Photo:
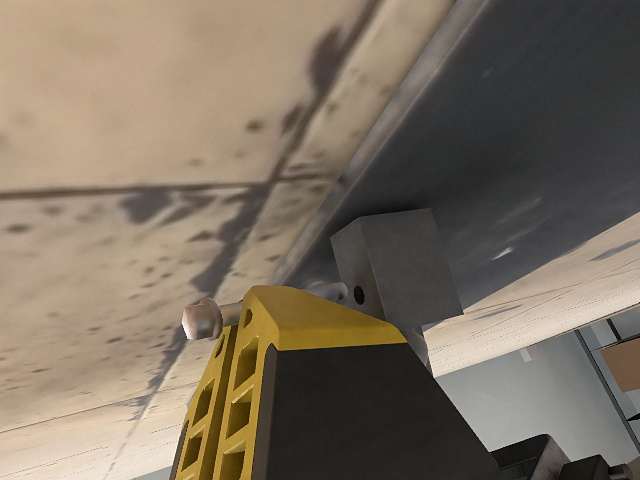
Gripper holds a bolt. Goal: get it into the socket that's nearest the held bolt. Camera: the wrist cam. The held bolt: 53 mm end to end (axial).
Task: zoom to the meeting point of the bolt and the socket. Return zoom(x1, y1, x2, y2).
zoom(300, 240, 400, 340)
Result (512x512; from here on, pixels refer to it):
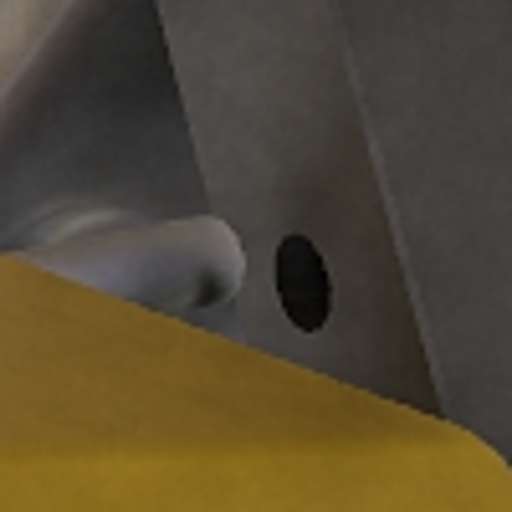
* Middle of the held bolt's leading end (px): (209, 260)
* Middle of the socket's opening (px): (301, 282)
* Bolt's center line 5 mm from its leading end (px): (151, 272)
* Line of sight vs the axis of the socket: 60 deg
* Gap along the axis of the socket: 6 mm
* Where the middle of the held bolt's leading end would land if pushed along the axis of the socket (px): (289, 244)

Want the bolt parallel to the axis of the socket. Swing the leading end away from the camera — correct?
No

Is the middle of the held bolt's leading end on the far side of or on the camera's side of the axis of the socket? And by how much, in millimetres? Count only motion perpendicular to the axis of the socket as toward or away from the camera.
1 mm to the far side
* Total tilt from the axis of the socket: 15 deg
